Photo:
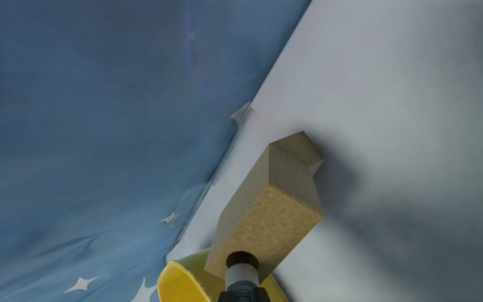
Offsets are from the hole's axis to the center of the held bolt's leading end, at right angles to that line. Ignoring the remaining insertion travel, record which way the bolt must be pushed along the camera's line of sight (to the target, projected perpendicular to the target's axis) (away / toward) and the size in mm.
Toward, 3.0 mm
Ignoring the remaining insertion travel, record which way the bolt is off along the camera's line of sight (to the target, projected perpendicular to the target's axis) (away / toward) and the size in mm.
Away, 3.0 mm
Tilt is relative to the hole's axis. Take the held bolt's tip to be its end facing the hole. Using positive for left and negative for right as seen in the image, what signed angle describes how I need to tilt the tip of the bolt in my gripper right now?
-8°
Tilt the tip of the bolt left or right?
Right
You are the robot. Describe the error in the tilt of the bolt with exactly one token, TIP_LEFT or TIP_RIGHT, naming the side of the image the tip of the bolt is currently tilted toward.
TIP_LEFT
